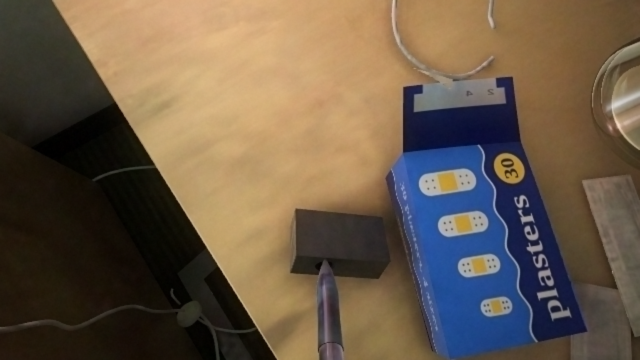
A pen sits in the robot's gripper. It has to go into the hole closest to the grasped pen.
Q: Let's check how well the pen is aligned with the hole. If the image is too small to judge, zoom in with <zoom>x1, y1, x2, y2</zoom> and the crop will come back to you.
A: <zoom>270, 220, 370, 320</zoom>
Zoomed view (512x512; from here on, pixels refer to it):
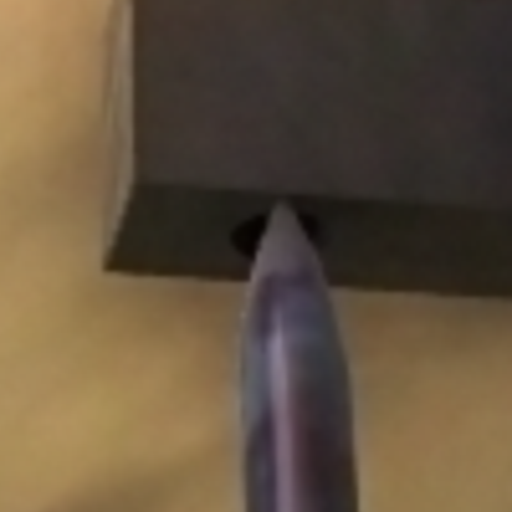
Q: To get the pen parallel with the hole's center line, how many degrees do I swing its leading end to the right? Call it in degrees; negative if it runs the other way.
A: 0
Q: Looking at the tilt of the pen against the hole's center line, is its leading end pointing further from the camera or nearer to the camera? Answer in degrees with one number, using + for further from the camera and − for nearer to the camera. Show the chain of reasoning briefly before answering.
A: If it were straight, the pen would be seen about 60° from end-on
It's seen about 42° from end-on
Its tail end leans 60 - 42 = 18° nearer to the camera, so its leading end points further from the camera
Answer: 18
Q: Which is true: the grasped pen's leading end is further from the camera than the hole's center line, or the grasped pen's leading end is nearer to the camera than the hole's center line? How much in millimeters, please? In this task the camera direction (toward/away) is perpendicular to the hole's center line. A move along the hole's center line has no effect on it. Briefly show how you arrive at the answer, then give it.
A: Leading end at [282, 207], hole at [281, 237]
Gap along the axis ≈ 0.8 mm
Pushed straight in, it lands at [282, 200]
Its miss has a component of 36.8 px nearer to the camera
Scale that way ≈ 5.24 px/mm
Offset = 36.8 / 5.24 = 7.0 mm
Answer: Nearer, 7.0 mm
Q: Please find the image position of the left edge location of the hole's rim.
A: [230, 241]
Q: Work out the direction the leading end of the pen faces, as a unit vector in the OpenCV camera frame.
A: [-0.03, -0.52, 0.85]
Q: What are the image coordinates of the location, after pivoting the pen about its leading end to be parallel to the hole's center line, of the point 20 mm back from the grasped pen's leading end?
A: [296, 402]
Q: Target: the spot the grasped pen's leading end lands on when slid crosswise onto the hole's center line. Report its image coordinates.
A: [281, 244]
